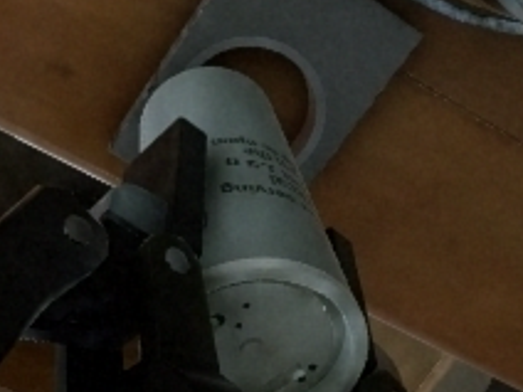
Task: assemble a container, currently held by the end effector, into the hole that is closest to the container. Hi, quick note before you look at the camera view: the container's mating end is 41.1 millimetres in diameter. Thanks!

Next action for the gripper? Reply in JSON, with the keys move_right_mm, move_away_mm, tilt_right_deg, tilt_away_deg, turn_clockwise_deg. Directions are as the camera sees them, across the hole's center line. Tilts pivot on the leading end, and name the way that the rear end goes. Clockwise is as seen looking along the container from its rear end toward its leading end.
{"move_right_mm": 13.5, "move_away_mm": 4.1, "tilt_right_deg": 0, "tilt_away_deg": -9, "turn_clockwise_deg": 0}
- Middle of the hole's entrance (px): (248, 114)
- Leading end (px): (207, 127)
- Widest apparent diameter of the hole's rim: 138 px
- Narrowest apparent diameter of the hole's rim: 131 px
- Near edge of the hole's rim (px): (229, 48)
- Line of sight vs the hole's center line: 18 deg
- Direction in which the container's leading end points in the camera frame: [-0.08, -0.44, 0.89]

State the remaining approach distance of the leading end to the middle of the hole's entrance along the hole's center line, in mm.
Can't tell exactly from this far: probably 0 to 18 mm. A closer look would help.
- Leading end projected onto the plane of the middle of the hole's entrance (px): (205, 113)
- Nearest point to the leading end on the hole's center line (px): (253, 127)
